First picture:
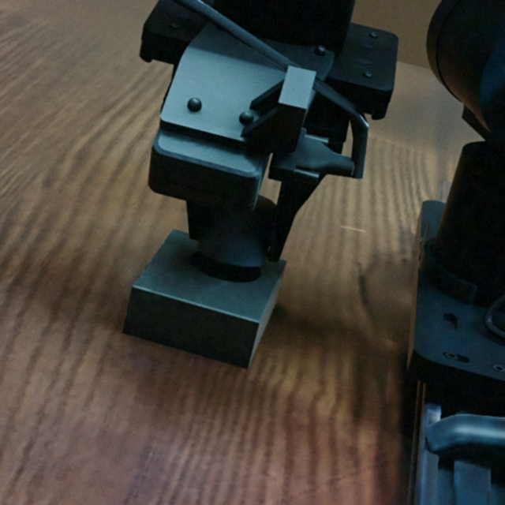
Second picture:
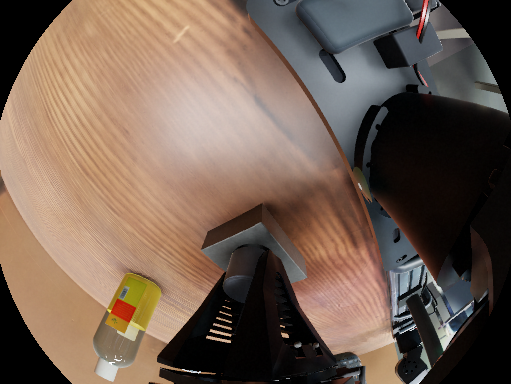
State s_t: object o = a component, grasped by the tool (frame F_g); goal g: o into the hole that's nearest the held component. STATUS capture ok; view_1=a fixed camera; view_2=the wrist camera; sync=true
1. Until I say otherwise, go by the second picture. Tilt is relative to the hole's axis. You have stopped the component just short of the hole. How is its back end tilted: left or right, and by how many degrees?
Left, 4°
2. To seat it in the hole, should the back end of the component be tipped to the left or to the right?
right
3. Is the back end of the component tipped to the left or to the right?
left
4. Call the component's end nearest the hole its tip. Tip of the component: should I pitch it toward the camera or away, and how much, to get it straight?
Toward, 4°
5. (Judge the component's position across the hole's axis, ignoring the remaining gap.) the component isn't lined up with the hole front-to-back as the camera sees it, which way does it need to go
back, away from the camera
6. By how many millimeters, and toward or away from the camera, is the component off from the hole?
2 mm toward the camera.
